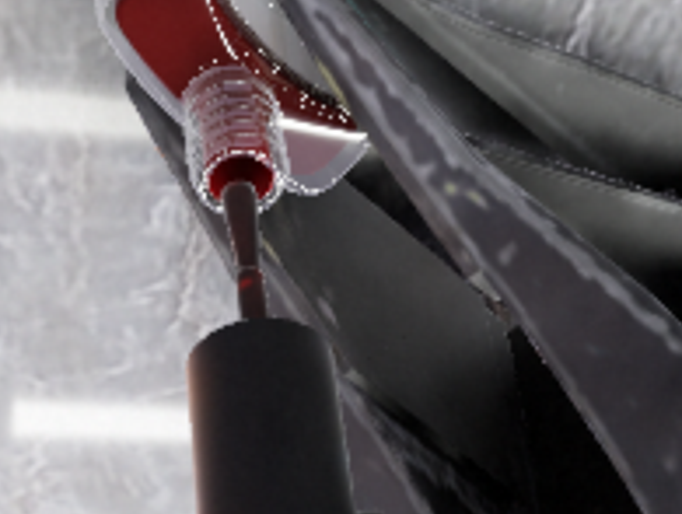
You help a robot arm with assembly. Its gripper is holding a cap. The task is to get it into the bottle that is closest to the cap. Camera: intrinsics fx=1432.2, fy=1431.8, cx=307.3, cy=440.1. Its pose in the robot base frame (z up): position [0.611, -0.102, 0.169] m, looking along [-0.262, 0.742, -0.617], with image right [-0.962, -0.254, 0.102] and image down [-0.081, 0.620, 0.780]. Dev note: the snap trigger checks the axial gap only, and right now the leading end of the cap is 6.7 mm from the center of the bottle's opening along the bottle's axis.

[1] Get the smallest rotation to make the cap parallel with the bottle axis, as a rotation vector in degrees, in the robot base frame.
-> [3, 1, 0]
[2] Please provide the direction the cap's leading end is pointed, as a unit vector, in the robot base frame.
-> [0.02, -0.05, -1.00]
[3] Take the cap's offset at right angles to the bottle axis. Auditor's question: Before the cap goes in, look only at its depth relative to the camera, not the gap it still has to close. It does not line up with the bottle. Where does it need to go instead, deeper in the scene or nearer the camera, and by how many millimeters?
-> Deeper in the scene, 5 mm
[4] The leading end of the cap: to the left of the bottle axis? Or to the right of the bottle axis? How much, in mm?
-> 0 mm
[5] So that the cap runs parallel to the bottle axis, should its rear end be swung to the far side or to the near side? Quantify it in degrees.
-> 3° to the near side
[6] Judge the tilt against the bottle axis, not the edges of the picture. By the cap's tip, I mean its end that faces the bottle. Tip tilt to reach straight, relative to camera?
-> 3° away from the camera.
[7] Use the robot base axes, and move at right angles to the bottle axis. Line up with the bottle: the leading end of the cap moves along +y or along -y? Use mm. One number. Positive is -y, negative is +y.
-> -4
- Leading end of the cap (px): (238, 189)
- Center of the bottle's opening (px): (240, 181)
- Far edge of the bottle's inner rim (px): (243, 204)
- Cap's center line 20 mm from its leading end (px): (253, 327)
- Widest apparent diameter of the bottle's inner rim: 63 px
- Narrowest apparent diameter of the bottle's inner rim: 47 px
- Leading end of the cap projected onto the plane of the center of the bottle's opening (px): (234, 149)
